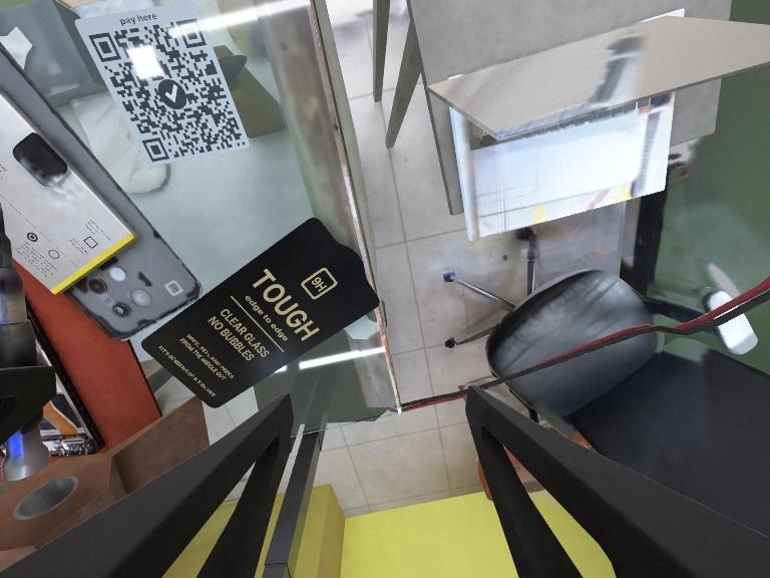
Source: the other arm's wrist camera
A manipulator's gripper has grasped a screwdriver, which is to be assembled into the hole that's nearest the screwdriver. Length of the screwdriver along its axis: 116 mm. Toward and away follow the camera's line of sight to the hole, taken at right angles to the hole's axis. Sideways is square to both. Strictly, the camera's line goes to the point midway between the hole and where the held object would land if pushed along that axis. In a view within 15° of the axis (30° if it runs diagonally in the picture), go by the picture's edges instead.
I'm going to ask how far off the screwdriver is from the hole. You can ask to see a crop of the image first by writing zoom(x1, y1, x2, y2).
zoom(0, 390, 160, 550)
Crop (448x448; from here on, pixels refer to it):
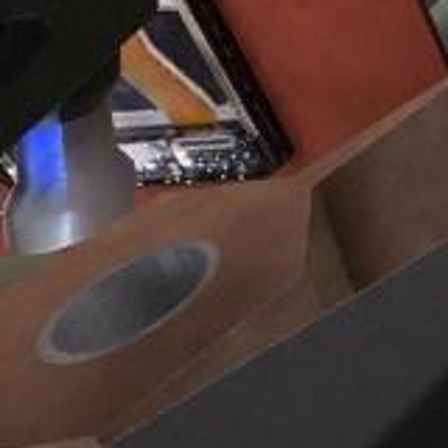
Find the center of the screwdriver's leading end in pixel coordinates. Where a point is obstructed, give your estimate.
(75, 222)
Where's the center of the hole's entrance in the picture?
(133, 297)
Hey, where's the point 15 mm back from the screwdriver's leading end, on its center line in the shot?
(65, 137)
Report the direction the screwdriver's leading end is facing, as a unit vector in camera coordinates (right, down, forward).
[-0.10, 0.99, 0.14]
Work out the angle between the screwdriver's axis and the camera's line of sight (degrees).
58 deg
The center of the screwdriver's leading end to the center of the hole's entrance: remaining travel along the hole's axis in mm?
21.1 mm
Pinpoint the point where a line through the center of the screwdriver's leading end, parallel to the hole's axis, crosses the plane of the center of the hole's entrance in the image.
(122, 312)
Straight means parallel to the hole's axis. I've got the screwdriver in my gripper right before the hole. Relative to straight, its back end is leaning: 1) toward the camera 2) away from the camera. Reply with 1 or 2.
2
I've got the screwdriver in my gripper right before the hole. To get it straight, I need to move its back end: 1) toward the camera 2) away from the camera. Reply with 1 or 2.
1
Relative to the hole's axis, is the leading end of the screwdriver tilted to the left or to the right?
Left
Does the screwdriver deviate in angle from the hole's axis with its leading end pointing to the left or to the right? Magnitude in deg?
Left, 10 deg
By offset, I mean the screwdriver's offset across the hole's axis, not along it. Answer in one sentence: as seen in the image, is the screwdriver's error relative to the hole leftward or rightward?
Its error is leftward.
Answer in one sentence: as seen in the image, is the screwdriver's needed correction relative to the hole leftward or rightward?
Its needed correction is rightward.
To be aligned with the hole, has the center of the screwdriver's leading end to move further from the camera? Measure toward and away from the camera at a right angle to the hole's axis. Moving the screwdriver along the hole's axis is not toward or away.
Yes
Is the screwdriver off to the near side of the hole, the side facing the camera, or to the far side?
near
